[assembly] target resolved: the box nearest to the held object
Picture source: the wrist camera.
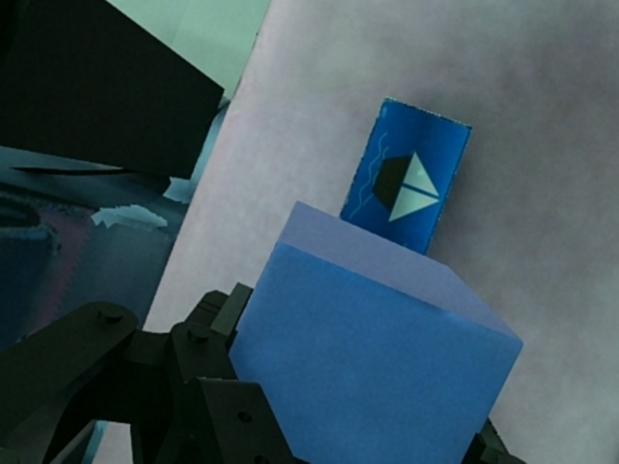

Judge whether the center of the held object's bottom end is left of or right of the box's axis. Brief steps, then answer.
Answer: Leading end at (338, 307), box at (348, 320)
Gap along the axis ≈ 24.4 mm
Pushed straight on, it lands at (344, 297)
Its miss has a component of 3.9 px left
Scale that way ≈ 2.14 px/mm
Offset = 3.9 / 2.14 = 1.8 mm
Final answer: Left
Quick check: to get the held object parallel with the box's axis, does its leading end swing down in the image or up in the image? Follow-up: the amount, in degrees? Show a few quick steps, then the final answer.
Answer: Leading end at (338, 307)
50 mm back along its center line: (342, 371)
If it were straight, that would be at (316, 340)
The difference has a component of 30.7 px down in the image
At about 3.44 px/mm, that's 30.7 / 3.44 = 8.9 mm
Its rear end leans asin(8.9 / 50) = 10° that way, so its leading end points up in the image
Final answer: Down, 10°
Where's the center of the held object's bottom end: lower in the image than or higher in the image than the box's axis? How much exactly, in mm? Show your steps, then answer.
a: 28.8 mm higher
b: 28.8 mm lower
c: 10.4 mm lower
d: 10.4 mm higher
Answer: Leading end at (338, 307), box at (348, 320)
Gap along the axis ≈ 24.4 mm
Pushed straight on, it lands at (344, 297)
Its miss has a component of 22.9 px up in the image
Scale that way ≈ 2.21 px/mm
Offset = 22.9 / 2.21 = 10.4 mm
Final answer: d
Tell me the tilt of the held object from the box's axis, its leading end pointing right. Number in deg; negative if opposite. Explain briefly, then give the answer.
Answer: Leading end at (338, 307)
50 mm back along its center line: (342, 371)
If it were straight, that would be at (316, 340)
The difference has a component of 25.2 px right
At about 3.29 px/mm, that's 25.2 / 3.29 = 7.7 mm
Its rear end leans asin(7.7 / 50) = 9° that way, so its leading end points left
Final answer: -9
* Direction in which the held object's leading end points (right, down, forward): [-0.01, -0.08, 1.00]
